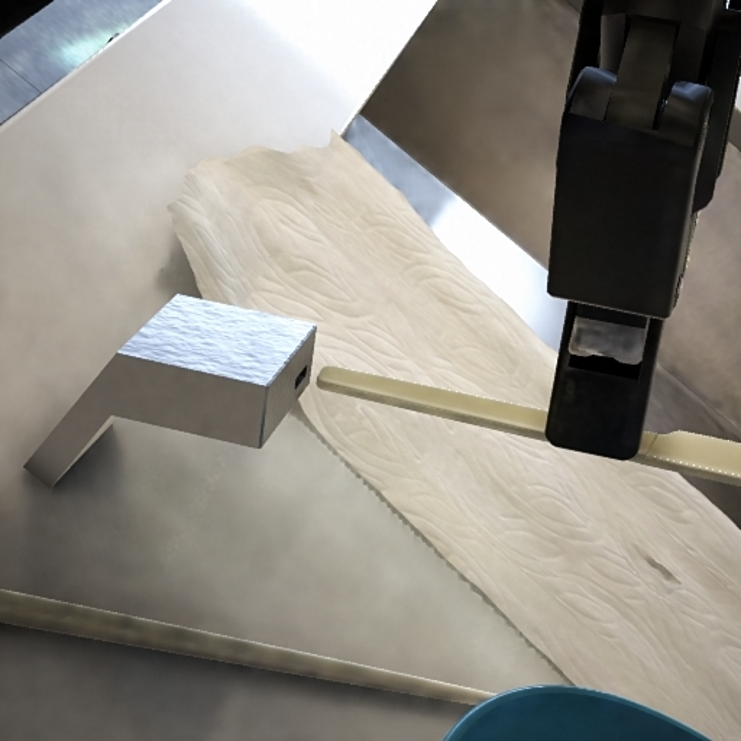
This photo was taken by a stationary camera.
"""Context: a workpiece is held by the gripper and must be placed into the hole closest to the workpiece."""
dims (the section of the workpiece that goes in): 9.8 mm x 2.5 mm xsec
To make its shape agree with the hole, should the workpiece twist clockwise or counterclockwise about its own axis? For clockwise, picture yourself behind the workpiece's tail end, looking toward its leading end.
Clockwise
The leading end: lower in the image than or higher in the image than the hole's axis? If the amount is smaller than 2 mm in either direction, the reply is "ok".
ok
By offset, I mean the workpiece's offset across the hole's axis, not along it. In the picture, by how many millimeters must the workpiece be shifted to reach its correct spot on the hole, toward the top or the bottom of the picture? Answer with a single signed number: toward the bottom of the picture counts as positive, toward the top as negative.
+1.3 mm
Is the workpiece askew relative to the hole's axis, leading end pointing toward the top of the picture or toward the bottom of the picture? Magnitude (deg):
0 degrees
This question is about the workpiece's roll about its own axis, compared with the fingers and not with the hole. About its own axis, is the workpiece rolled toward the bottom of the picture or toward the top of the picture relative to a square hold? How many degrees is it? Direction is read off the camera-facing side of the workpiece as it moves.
11 degrees down
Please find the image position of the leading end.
[318, 375]
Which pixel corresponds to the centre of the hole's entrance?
[300, 377]
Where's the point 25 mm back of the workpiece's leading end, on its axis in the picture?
[417, 397]
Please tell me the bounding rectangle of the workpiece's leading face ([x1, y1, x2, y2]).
[313, 362, 324, 388]
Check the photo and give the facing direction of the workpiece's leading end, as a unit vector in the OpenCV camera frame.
[-0.96, -0.21, 0.17]
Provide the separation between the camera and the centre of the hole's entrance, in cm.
46.4 cm
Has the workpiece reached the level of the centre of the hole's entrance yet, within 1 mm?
No
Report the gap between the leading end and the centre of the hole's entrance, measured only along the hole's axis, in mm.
3.6
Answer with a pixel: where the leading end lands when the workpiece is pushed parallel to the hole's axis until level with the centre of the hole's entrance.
[304, 372]
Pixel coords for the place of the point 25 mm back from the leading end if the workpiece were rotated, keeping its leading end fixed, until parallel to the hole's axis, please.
[417, 397]
